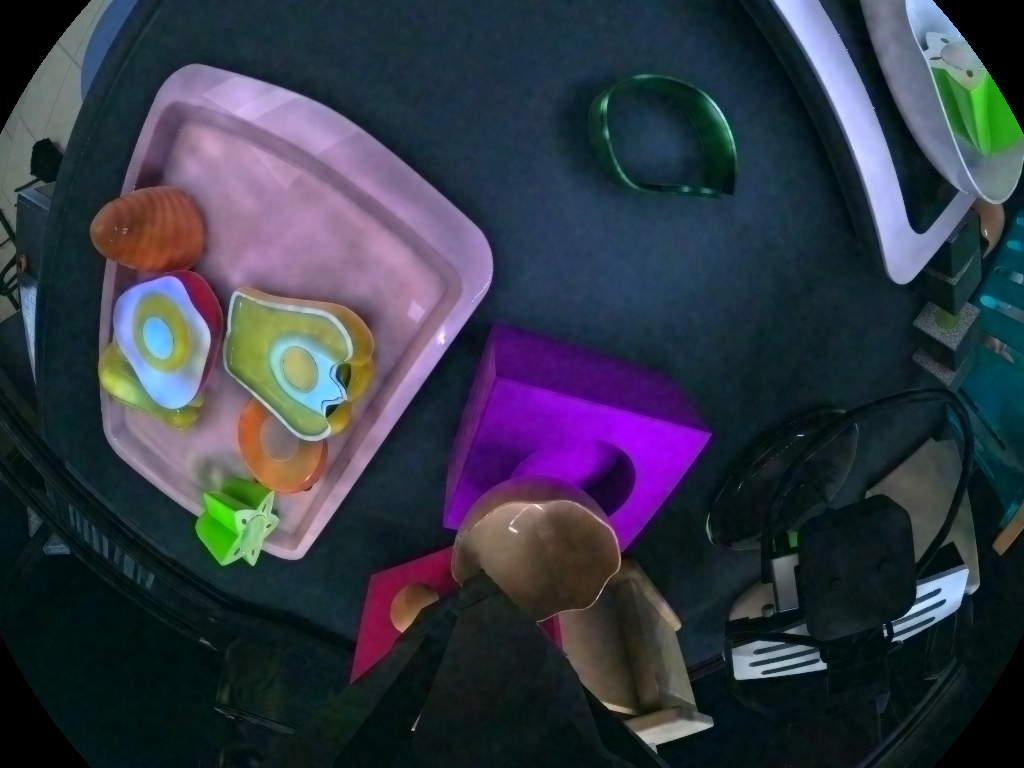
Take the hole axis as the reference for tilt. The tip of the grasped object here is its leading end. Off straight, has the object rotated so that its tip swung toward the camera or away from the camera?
Away from the camera
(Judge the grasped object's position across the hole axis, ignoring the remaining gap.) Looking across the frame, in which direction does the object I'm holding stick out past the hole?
To the left.
